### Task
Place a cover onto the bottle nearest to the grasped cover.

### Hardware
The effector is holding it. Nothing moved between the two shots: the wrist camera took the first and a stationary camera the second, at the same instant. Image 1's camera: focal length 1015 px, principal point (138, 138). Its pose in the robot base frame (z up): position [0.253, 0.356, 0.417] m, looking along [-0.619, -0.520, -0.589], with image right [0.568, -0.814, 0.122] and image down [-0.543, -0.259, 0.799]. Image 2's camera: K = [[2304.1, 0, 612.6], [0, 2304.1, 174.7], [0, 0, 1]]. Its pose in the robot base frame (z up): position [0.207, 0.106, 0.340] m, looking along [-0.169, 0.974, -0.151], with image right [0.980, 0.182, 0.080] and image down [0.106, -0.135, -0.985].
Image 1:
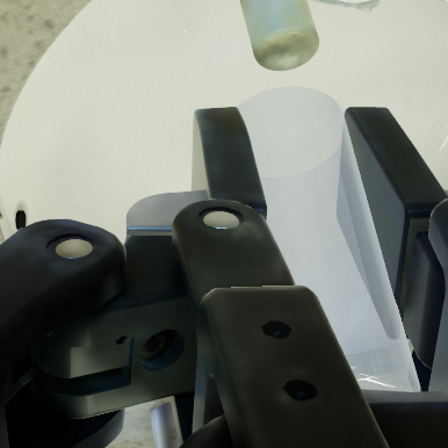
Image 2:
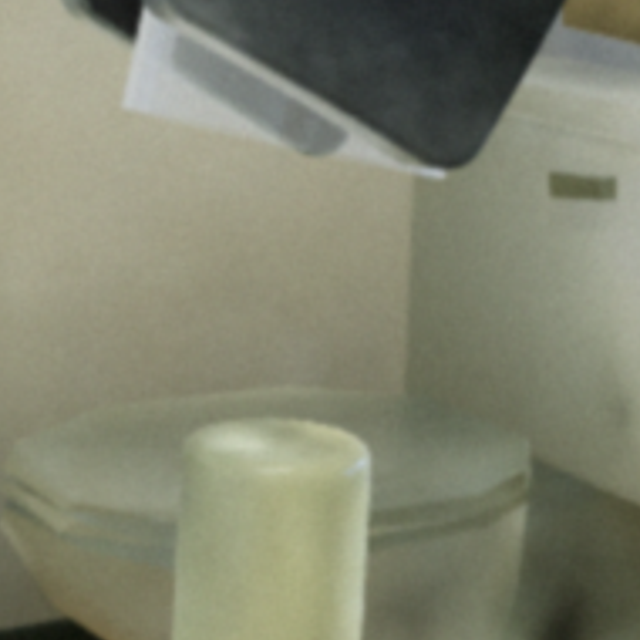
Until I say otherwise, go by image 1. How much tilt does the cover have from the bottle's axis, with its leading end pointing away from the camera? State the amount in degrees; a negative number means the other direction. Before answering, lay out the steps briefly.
If it were straight, the cover would be seen about 55° from end-on
It's seen about 44° from end-on
Its rear end leans 55 - 44 = 11° toward the camera, so its leading end points away from the camera
So: 11
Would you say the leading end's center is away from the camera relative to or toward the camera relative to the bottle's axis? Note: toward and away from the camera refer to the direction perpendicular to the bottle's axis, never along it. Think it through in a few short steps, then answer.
Image 1: leading end at (283, 133), bottle at (287, 52)
Image 2: leading end at (284, 143), bottle at (276, 439)
Let g be the gap along the axis, d the offset away from image 1's camera, and s the offset to the right in image 1
s ≈ -4.4 mm
In image 1 it looks 13.0 mm out along the axis: 0.78 g + 0.63 d + 0.01 s = 13.0
In image 2 it looks 19.0 mm out along the axis: 0.96 g - 0.15 d - 0.23 s = 19.0
Solving: g = 18.4 mm, d = -2.1 mm
So: toward
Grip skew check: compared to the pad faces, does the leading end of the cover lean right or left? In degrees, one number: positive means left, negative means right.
1
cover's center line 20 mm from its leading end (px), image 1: (302, 220)
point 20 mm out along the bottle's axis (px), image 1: (312, 141)
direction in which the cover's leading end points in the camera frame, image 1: [-0.05, -0.68, 0.73]
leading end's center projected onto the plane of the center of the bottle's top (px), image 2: (267, 419)
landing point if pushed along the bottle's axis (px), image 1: (262, 52)
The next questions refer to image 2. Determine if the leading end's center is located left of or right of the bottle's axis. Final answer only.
left
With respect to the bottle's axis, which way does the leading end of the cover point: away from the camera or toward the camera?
toward
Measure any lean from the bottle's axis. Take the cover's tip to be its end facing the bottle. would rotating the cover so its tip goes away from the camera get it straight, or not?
yes
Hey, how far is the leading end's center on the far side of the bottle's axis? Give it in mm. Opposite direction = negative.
4.9
